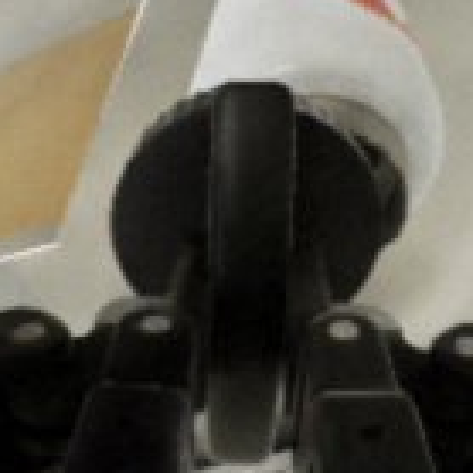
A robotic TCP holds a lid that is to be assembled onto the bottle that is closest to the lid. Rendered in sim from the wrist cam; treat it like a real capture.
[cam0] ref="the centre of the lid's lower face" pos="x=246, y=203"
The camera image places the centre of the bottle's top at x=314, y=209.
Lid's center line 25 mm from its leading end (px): x=246, y=241
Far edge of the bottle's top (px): x=309, y=280
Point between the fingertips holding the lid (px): x=246, y=273
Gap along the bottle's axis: 10 mm
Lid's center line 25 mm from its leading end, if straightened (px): x=239, y=262
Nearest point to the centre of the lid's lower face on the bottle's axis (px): x=315, y=230
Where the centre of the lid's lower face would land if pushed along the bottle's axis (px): x=248, y=182

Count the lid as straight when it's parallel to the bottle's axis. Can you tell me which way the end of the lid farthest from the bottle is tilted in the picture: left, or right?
Right

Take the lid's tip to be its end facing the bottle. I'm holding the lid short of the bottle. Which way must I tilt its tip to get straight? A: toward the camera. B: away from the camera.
A

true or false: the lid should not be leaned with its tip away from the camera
true

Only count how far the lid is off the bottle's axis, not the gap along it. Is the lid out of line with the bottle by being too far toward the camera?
Yes

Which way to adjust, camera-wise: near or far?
Far.
